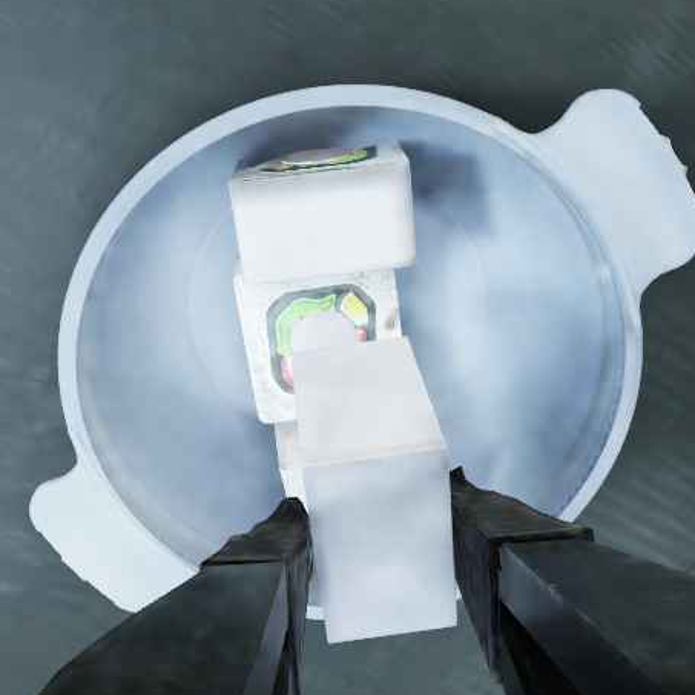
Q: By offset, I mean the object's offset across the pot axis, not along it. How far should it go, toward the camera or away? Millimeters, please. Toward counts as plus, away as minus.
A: +3.1 mm

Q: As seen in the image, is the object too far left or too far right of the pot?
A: Too far left

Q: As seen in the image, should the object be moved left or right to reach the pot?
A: Right

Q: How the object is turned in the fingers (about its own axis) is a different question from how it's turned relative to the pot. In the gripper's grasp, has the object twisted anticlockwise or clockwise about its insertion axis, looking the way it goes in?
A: Anticlockwise

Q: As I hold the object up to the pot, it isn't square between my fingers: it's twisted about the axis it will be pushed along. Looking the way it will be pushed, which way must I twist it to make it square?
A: Clockwise

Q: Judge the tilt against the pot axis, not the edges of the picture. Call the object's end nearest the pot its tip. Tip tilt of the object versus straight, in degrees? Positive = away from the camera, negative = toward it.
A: -7°

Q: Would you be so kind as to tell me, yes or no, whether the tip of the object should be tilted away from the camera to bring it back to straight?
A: Yes
